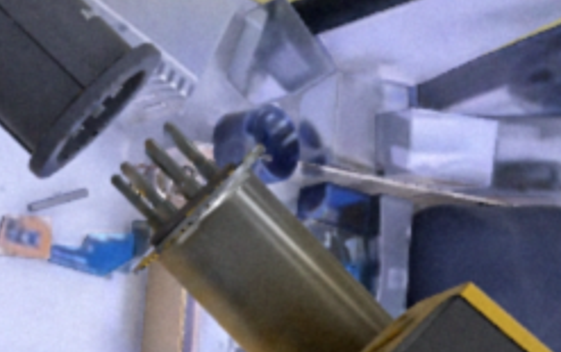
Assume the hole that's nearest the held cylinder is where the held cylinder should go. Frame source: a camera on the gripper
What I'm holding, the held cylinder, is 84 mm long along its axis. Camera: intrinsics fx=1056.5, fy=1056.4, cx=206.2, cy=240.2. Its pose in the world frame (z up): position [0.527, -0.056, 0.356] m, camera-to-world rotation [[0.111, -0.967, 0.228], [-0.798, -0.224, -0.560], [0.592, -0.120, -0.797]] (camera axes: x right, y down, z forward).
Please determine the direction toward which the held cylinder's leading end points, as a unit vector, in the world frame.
[0.61, 0.73, -0.30]
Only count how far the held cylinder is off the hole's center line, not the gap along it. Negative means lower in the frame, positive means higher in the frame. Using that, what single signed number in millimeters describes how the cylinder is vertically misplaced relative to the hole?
+0.7 mm
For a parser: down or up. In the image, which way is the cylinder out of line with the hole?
up
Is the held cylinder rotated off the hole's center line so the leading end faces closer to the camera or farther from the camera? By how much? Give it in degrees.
closer, 1.3°
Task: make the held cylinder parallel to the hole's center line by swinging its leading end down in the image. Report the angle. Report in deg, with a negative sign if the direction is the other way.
1.6
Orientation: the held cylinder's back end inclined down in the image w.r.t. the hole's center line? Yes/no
yes
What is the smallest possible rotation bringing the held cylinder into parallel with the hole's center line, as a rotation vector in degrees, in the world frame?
[-1, 1, 1]
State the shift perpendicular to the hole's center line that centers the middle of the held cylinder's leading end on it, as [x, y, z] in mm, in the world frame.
[2.5, -6.5, -10.0]
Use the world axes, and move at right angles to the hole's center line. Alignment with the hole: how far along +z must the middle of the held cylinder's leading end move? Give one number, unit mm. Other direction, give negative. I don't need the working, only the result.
-10.0
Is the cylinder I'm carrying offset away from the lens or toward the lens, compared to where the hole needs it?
It's offset toward the lens.
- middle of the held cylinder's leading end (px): (140, 149)
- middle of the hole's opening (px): (100, 116)
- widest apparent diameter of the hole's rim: 125 px
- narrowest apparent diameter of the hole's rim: 18 px
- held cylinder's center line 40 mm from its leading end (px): (314, 329)
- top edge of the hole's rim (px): (144, 71)
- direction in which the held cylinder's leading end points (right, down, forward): [-0.70, -0.72, -0.04]
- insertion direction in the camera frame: [-0.72, -0.70, -0.01]
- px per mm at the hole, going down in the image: 5.9
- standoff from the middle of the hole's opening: 9.8 mm
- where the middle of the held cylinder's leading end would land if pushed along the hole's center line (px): (96, 106)
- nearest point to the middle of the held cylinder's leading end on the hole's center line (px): (142, 156)
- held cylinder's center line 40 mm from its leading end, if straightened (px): (319, 324)
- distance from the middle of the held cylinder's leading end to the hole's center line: 12.2 mm
